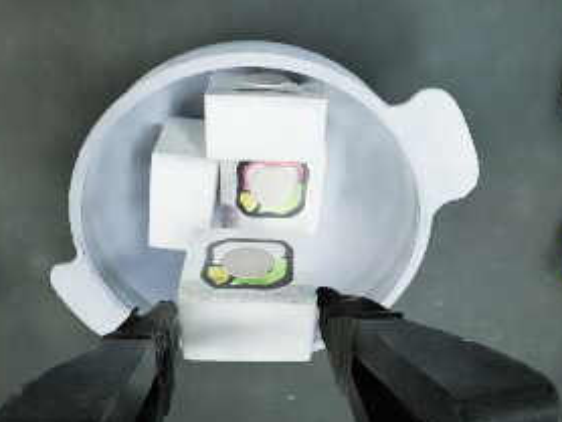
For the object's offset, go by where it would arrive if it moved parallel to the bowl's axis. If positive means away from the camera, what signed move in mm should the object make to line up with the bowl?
-7.9 mm
